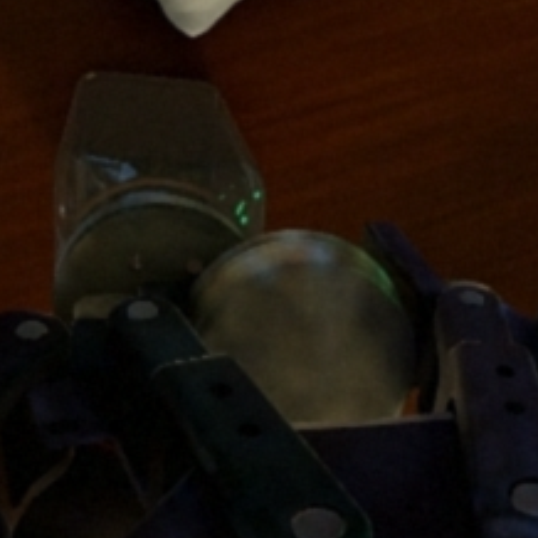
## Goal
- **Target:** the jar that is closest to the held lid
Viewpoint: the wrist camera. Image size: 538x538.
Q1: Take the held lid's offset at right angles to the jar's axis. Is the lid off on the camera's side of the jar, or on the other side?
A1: the other side
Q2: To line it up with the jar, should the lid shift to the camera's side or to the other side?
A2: the camera's side
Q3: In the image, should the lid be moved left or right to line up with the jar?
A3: Left
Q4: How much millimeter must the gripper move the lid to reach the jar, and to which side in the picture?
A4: 21.8 mm to the left
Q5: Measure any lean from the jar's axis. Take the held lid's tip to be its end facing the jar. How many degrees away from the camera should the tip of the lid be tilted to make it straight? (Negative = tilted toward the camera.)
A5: -2°
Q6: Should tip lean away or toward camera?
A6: toward
